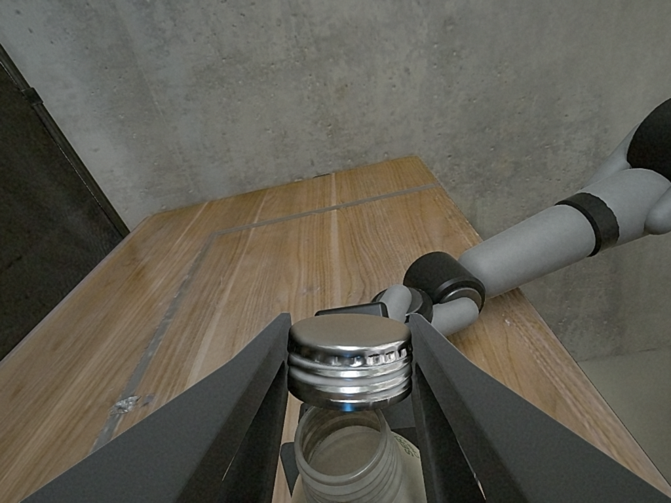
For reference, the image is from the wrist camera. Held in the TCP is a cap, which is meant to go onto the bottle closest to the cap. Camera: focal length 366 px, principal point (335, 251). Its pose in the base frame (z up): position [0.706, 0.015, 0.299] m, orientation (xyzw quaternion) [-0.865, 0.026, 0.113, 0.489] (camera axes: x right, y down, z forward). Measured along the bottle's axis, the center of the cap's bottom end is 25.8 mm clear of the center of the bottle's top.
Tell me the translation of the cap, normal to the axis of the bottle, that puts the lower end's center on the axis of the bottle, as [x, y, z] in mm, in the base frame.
[-8.9, 0.1, 0.0]
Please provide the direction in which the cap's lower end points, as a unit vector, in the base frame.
[-0.17, -0.47, -0.87]
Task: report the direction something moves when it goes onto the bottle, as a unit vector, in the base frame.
[0.00, 0.00, -1.00]
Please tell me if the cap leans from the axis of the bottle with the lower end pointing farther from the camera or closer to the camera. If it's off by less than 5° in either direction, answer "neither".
Closer
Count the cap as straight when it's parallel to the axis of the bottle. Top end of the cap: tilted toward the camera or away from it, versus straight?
Away
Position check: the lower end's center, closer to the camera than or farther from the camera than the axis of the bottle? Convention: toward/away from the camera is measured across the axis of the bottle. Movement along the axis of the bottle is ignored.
Closer
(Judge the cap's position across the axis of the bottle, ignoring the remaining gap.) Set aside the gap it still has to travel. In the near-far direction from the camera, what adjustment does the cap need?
Move it farther from the camera.
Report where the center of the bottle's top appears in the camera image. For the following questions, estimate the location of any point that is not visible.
(339, 431)
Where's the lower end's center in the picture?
(349, 380)
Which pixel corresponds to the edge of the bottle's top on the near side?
(353, 478)
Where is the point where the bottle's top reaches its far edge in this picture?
(328, 394)
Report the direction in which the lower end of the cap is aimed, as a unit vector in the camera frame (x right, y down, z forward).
[0.00, 1.00, 0.06]
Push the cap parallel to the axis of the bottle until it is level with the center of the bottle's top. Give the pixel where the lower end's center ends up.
(364, 430)
